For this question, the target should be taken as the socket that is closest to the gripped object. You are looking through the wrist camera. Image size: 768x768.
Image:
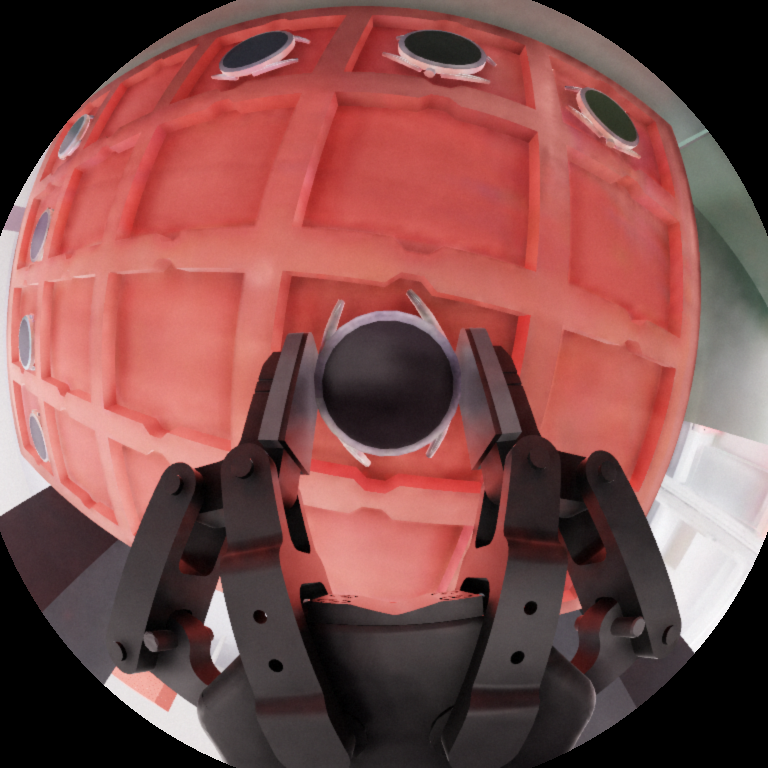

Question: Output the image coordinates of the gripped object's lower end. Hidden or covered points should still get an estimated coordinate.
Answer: x=387, y=381

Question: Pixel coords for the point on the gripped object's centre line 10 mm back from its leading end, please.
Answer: x=388, y=387

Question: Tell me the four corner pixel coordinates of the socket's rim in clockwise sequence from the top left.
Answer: x=284, y=258, x=533, y=303, x=484, y=502, x=263, y=469

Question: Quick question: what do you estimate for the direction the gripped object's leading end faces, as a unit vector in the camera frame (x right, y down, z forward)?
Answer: [-0.01, -0.19, 0.98]

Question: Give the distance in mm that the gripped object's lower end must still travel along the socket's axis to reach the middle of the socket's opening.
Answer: Hard to tell when looking along the axis: roughly 0 to 6 mm. A look from the side would help.

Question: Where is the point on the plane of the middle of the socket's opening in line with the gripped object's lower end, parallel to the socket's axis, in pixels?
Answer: x=387, y=380

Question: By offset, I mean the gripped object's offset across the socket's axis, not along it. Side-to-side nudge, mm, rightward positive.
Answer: 2.0 mm

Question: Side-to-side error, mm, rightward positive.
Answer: -2.0 mm

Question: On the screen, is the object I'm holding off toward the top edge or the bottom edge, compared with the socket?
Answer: top

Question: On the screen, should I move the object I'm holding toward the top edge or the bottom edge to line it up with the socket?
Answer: bottom

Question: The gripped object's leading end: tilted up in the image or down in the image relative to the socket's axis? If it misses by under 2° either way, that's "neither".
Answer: neither
